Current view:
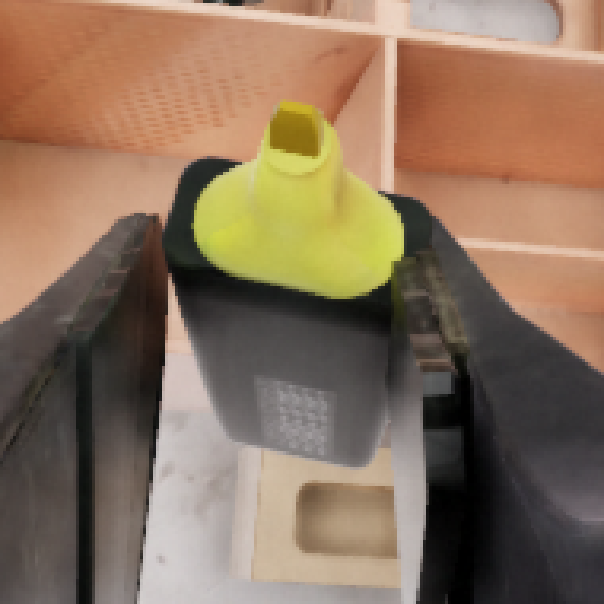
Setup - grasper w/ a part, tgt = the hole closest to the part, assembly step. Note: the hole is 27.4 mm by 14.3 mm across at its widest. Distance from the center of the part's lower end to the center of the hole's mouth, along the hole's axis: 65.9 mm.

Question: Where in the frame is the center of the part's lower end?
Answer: (302, 421)

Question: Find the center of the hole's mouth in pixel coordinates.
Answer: (359, 520)

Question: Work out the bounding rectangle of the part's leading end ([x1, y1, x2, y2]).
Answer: [217, 369, 385, 476]

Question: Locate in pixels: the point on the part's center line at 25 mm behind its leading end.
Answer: (301, 372)

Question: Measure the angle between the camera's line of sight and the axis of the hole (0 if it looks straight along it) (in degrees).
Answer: 13.1

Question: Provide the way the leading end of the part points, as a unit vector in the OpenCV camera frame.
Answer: [-0.04, 0.47, 0.88]

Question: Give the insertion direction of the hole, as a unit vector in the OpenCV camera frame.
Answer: [-0.23, 0.30, 0.93]

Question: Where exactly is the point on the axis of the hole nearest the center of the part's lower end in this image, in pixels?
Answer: (453, 509)

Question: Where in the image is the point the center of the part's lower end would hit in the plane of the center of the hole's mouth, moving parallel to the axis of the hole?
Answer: (244, 453)

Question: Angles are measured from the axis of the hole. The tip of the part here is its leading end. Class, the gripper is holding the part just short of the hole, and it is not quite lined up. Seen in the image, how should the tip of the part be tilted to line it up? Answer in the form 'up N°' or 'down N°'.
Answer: up 9.7°

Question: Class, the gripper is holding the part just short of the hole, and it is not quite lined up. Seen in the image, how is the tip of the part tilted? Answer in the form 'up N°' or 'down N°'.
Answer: down 9.7°

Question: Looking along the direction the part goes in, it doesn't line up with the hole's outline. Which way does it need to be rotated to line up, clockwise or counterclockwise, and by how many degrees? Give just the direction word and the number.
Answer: counterclockwise 9.9

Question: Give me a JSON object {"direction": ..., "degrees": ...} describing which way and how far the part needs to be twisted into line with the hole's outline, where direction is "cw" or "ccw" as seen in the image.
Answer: {"direction": "ccw", "degrees": 9.9}

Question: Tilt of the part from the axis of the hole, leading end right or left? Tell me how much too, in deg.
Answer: 10.9 deg right

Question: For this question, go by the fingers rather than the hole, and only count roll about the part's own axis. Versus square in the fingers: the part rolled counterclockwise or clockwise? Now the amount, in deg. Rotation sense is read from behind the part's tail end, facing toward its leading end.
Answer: 12.8 deg clockwise

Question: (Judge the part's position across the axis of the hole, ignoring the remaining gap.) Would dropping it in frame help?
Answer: Yes

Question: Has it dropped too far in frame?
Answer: No
